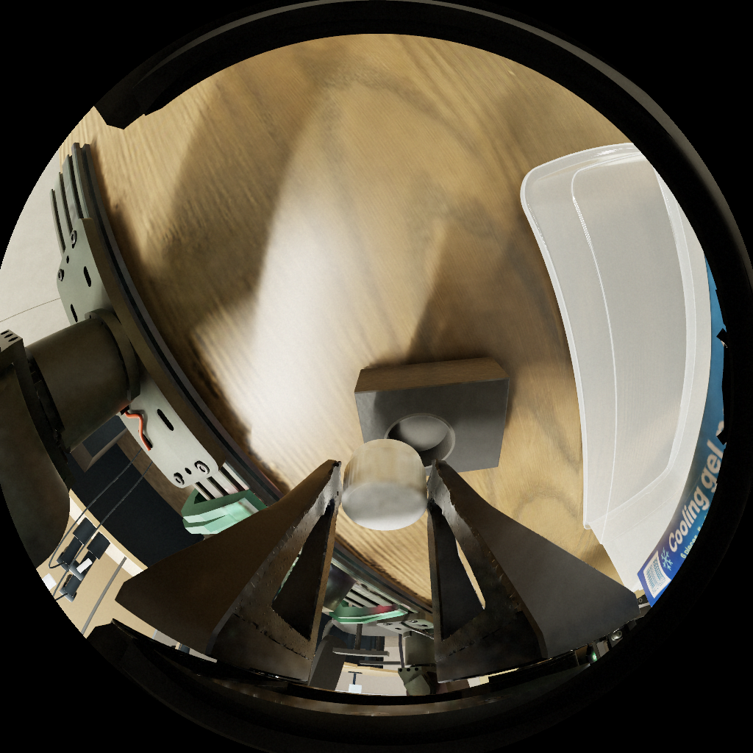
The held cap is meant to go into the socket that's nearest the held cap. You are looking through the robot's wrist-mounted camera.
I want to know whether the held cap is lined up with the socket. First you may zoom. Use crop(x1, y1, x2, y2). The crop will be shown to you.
crop(310, 340, 550, 580)
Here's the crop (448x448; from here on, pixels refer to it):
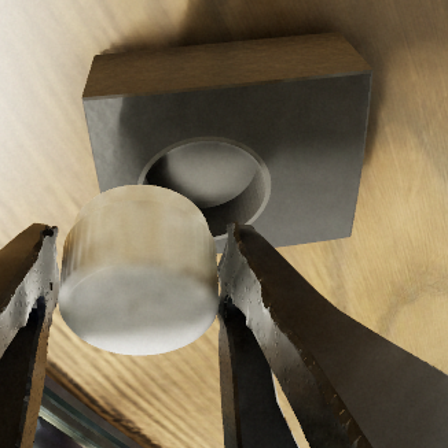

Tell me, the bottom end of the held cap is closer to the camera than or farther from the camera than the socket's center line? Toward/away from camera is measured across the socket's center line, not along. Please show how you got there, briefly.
Leading end at (140, 237), socket at (204, 193)
Gap along the axis ≈ 21.6 mm
Pushed straight in, it lands at (143, 177)
Its miss has a component of 18.2 px closer to the camera
Scale that way ≈ 3.16 px/mm
Offset = 18.2 / 3.16 = 5.8 mm
Answer: closer

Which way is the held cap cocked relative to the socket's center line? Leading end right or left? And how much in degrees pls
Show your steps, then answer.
Leading end at (140, 237)
20 mm back along its center line: (138, 309)
If it were straight, that would be at (136, 310)
The difference has a component of 2.6 px right
At about 5.53 px/mm, that's 2.6 / 5.53 = 0.5 mm
Its rear end leans asin(0.5 / 20) = 1° that way, so its leading end points left
Answer: left, 1°

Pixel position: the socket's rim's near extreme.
(204, 140)

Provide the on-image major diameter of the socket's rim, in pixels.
125 px

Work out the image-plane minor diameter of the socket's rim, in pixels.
96 px

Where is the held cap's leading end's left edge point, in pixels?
(72, 239)

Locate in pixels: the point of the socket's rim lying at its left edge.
(141, 195)

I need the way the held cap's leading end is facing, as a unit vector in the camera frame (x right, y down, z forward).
[0.04, -0.39, 0.92]

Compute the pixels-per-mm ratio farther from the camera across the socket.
3.1

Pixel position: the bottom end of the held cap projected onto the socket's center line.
(210, 253)
